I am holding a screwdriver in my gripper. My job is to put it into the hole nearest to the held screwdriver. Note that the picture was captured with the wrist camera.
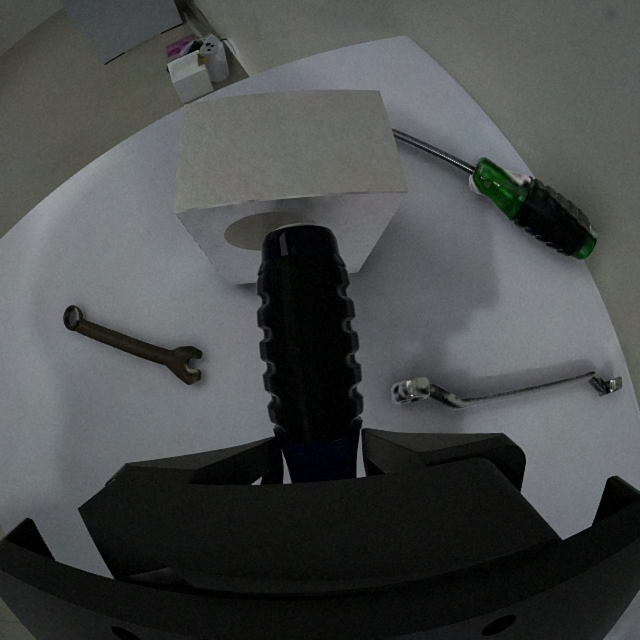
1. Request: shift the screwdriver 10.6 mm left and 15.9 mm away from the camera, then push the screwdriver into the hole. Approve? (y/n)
No. Swing the screwdriver's tail end 6.9° toward the camera, pivoting on its leading end. Then make that move, and guide it straight in.

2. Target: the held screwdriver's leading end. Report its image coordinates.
[297, 228]

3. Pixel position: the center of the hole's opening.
[270, 233]

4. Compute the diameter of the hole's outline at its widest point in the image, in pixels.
94 px

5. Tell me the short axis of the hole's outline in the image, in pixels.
38 px

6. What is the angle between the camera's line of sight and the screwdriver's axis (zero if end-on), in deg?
72.6°

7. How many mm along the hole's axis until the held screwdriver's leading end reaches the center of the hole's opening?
6.2 mm

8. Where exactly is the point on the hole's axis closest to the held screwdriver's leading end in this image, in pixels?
[272, 247]

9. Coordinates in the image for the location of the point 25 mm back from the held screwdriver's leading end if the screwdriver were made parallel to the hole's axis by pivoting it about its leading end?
[304, 294]

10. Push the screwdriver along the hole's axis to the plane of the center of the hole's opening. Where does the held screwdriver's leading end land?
[296, 213]
